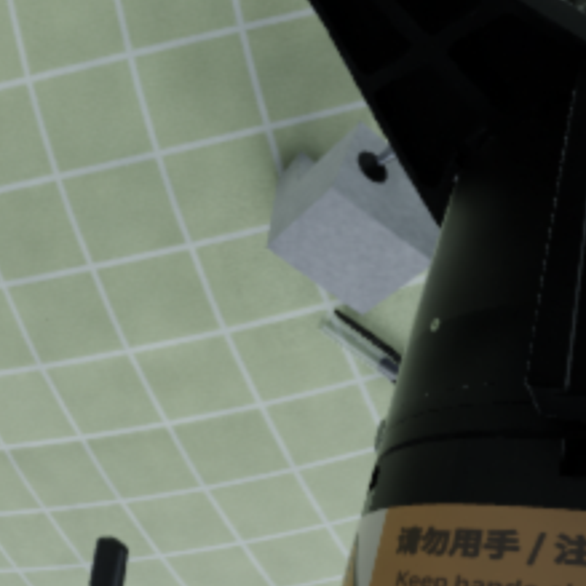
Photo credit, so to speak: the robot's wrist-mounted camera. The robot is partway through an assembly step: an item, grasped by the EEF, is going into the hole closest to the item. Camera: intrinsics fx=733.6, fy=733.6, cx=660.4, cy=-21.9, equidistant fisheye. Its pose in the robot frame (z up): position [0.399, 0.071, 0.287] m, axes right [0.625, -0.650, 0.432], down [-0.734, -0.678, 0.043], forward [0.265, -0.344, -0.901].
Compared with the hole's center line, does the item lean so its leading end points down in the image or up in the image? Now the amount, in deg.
Hard to tell from this view: somewhere between 16.0 degrees up and 13.0 degrees down. I'd look again from closer, or from another side.
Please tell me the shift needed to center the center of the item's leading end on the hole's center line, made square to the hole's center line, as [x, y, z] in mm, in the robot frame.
[0.1, 0.0, -0.2]
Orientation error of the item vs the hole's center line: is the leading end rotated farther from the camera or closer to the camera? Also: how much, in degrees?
Hard to tell from this view: somewhere between 17.0 degrees closer and 12.0 degrees farther. I'd look again from closer, or from another side.
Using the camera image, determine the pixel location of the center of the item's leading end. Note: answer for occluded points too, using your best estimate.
(379,161)
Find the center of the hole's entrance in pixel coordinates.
(372,167)
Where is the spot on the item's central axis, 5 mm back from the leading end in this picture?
(391,153)
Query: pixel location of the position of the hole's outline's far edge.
(380,160)
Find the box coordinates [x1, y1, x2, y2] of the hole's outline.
[358, 152, 386, 182]
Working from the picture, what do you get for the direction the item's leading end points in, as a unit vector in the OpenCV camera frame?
[-0.82, 0.56, 0.07]
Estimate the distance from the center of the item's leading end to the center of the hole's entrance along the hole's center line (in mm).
4
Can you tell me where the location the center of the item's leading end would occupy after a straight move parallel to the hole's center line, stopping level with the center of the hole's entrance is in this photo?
(372,167)
